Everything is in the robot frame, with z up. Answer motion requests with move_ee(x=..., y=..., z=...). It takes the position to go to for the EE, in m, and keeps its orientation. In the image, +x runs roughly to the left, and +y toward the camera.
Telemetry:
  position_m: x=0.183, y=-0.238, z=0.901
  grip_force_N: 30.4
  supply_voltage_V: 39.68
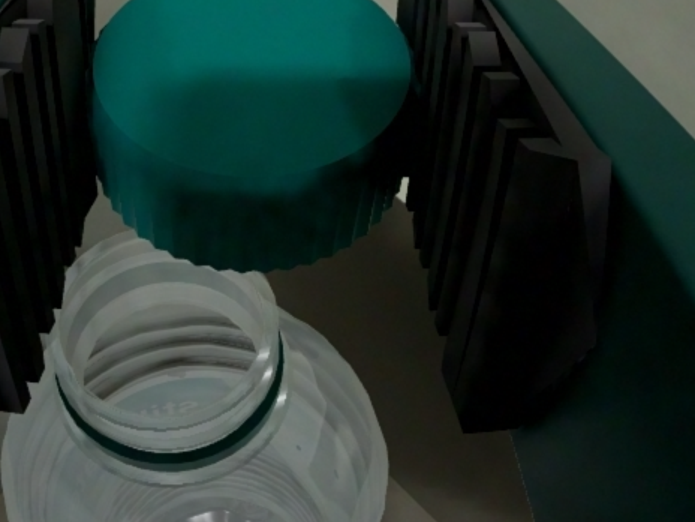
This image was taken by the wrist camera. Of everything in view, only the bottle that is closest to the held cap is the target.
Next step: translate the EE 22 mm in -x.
move_ee(x=0.161, y=-0.238, z=0.901)

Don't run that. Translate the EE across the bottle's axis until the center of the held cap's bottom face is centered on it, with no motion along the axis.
move_ee(x=0.193, y=-0.228, z=0.901)
